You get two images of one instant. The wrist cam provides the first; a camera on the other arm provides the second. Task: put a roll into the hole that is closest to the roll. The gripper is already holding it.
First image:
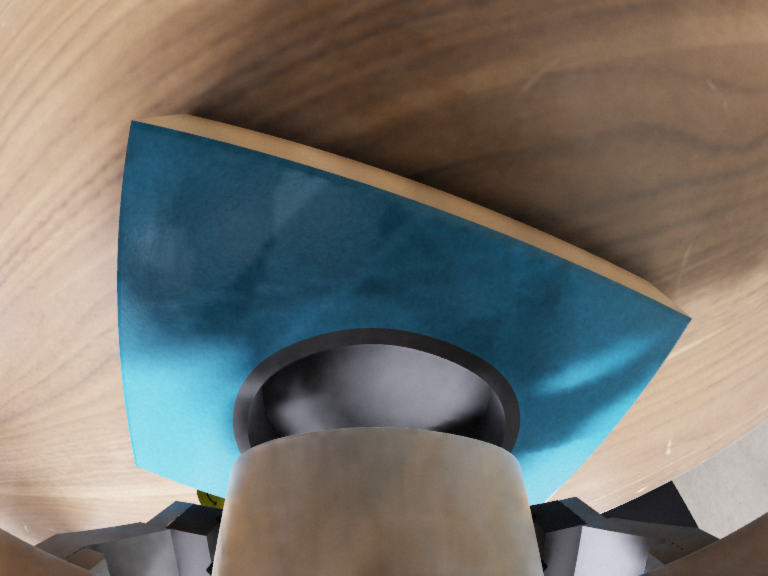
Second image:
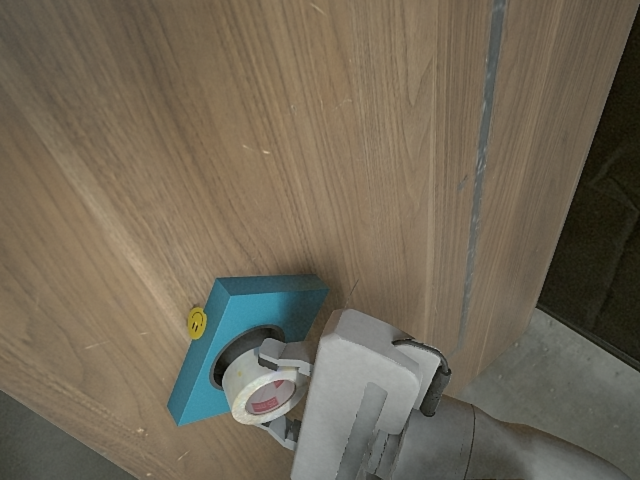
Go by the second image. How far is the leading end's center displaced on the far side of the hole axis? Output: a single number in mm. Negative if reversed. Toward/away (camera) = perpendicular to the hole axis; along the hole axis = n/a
0.4
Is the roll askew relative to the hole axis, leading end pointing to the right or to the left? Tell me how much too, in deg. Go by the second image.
11° right
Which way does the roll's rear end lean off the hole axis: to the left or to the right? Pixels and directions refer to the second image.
Left
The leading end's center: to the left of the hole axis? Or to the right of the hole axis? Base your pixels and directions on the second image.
Right
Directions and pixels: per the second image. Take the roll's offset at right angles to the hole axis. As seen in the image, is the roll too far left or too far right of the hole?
Too far right
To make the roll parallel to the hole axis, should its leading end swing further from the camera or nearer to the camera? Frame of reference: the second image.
Nearer
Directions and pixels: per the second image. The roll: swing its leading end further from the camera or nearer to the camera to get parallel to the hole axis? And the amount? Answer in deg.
4° nearer
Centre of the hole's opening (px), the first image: [376, 450]
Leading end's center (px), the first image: [375, 498]
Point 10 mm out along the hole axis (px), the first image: [376, 480]
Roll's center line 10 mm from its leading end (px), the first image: [376, 538]
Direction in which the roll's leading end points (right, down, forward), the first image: [-0.03, -0.61, 0.79]
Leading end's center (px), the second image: [259, 371]
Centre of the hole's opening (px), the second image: [248, 358]
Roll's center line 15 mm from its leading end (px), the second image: [265, 385]
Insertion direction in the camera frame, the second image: [-0.60, -0.53, 0.60]
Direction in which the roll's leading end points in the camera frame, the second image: [-0.43, -0.58, 0.69]
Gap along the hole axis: 16.3 mm
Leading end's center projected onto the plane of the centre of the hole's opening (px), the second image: [249, 358]
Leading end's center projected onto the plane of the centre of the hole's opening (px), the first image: [375, 447]
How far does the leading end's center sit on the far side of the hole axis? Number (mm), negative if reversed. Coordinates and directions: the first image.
-1.1
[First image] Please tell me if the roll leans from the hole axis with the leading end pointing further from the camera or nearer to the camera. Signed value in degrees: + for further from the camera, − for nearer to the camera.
-11
